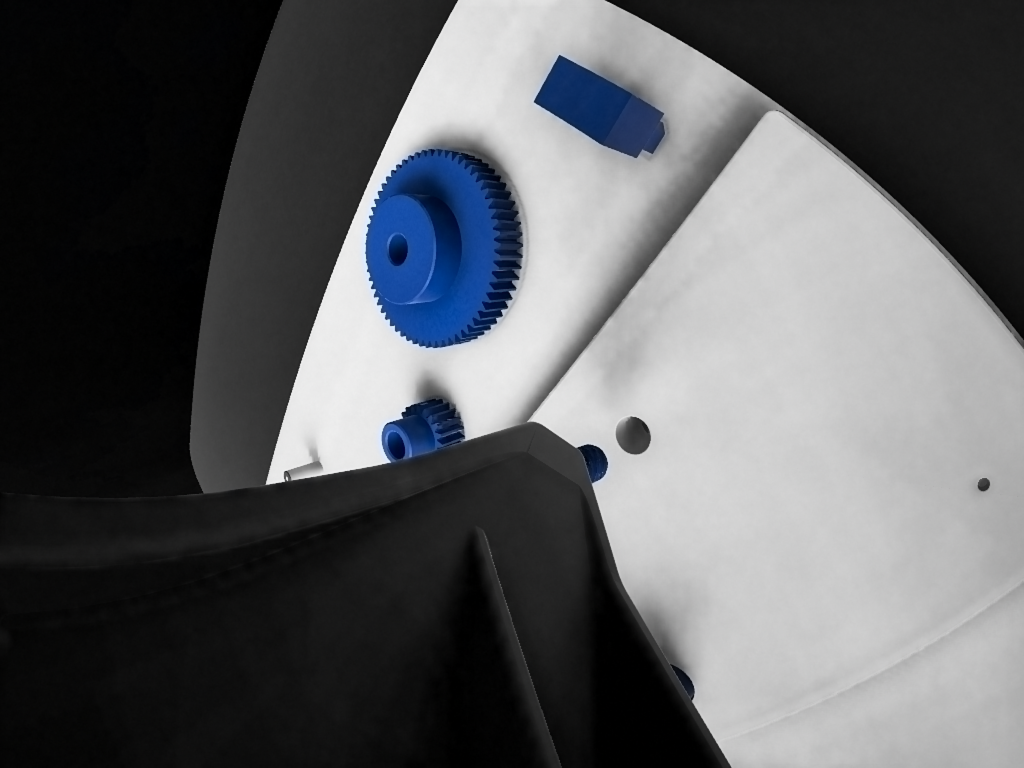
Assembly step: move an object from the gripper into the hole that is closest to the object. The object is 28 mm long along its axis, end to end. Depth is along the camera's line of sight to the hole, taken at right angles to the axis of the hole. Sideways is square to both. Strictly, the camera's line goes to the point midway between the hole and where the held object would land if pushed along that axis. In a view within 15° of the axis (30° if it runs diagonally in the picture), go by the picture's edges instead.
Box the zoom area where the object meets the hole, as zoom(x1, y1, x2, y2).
zoom(550, 360, 690, 500)
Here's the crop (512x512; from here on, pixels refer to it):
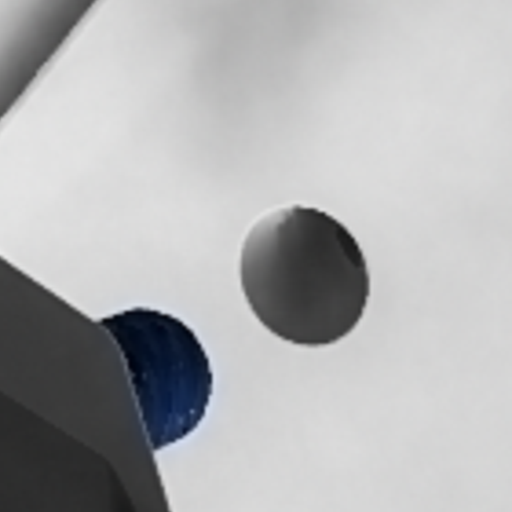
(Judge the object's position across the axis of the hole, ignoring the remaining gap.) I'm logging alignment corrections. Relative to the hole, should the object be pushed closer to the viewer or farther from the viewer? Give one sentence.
It should be pushed closer to the viewer.
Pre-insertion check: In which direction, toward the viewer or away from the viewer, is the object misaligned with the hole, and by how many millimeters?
Away from the viewer, 3.4 mm
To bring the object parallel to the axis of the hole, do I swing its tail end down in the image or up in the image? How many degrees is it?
down, 3°
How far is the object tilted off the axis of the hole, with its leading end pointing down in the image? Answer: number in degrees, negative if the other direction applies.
3
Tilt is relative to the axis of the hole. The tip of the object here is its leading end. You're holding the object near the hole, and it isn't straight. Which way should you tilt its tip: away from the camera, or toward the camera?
toward
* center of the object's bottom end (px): [146, 377]
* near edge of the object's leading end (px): [204, 344]
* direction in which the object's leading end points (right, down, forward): [0.51, -0.02, 0.86]
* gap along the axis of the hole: 15.0 mm
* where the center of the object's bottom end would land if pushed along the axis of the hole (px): [266, 305]
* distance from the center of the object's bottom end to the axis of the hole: 3.4 mm
